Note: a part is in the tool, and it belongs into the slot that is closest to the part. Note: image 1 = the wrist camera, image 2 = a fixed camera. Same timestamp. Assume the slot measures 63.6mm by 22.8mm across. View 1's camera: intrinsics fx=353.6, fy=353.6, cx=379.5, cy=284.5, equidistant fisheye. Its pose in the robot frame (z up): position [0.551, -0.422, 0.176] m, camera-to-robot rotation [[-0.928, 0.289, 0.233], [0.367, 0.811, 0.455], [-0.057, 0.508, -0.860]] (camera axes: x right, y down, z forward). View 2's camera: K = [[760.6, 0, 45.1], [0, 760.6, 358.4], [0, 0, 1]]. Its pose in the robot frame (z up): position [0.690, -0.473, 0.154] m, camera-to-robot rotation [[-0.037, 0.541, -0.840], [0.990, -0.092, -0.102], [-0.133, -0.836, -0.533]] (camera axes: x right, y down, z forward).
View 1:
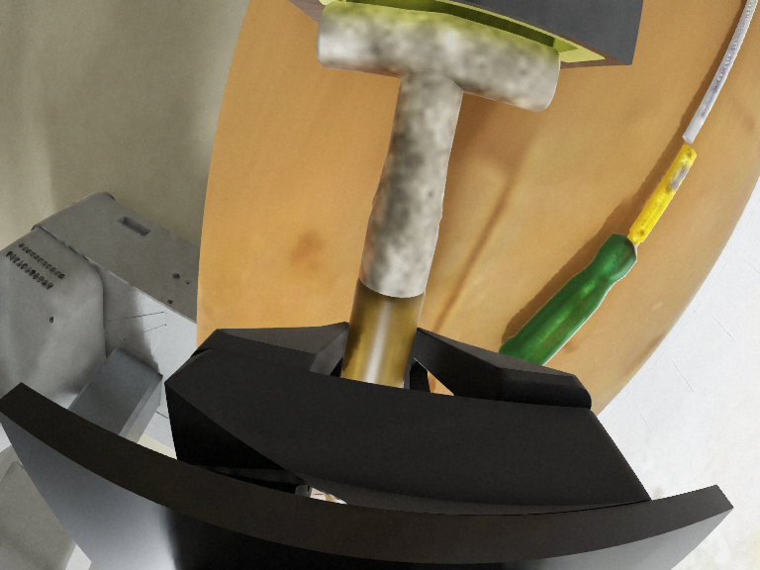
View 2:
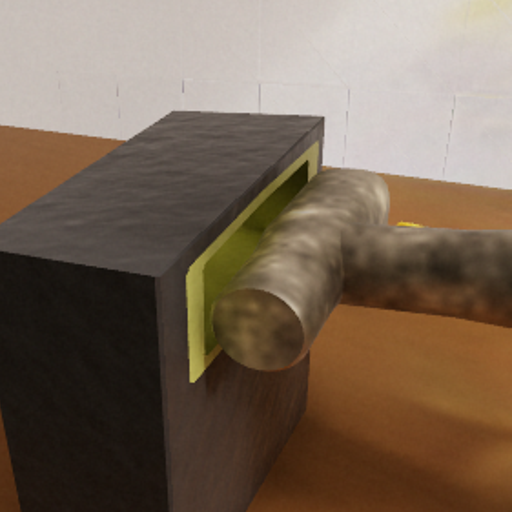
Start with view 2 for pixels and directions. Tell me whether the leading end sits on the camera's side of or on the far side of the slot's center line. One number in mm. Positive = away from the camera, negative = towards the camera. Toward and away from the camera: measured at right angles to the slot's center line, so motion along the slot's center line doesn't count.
-2.6

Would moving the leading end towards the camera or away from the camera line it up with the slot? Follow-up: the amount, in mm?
2.6 mm away

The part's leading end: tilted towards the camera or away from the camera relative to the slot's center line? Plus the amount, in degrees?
0.7° away

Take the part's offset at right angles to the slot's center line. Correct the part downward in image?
No

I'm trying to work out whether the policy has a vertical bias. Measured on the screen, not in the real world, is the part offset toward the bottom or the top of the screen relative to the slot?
Bottom

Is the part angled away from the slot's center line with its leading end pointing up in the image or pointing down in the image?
down

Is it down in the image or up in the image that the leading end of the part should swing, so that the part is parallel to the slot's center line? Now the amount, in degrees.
2.8° up
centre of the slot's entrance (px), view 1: [457, 16]
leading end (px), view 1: [445, 16]
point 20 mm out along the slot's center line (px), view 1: [443, 82]
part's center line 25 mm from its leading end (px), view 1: [429, 100]
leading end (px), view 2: [259, 256]
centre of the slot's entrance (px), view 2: [261, 249]
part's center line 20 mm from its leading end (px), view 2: [352, 264]
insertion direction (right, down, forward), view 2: [-0.82, -0.21, 0.53]
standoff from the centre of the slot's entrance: 0.7 mm
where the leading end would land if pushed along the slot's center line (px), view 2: [256, 255]
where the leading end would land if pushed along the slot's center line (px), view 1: [446, 14]

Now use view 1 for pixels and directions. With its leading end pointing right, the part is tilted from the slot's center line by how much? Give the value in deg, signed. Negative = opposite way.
-0.9

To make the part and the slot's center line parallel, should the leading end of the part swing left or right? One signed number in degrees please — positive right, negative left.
0.9
